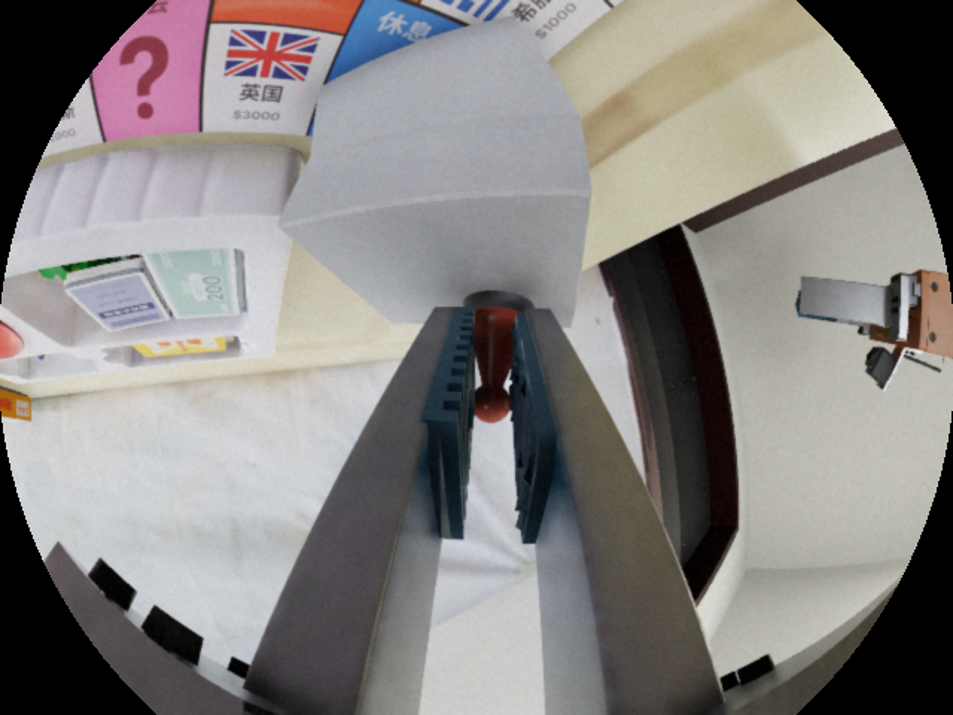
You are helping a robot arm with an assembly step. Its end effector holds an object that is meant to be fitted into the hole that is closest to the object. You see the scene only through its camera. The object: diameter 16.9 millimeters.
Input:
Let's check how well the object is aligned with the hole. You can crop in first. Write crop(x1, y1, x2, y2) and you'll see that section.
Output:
crop(390, 220, 630, 460)
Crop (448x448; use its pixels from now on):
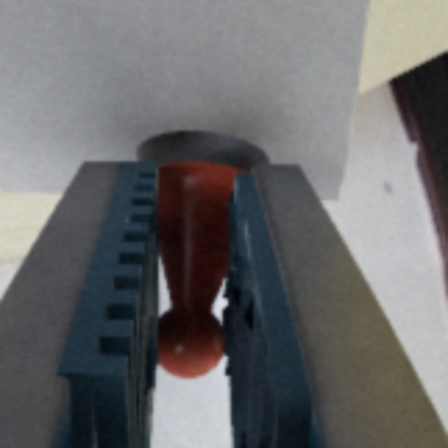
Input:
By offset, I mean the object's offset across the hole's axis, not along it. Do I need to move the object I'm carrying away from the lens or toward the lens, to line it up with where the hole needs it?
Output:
I need to move it away from the lens.
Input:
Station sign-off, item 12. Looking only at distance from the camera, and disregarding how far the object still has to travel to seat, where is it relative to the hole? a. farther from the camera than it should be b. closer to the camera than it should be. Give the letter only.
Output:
b
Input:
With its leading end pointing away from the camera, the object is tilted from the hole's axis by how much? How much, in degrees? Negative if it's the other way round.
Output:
-6
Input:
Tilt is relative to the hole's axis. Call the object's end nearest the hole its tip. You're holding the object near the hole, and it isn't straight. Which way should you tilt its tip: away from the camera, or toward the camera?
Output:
away
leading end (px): (203, 179)
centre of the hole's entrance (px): (202, 160)
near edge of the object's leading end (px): (204, 160)
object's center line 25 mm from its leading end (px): (185, 368)
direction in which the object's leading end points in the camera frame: [0.10, -0.98, 0.15]
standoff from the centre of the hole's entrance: 3.7 mm
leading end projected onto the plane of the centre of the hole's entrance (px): (205, 155)
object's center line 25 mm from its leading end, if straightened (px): (185, 367)
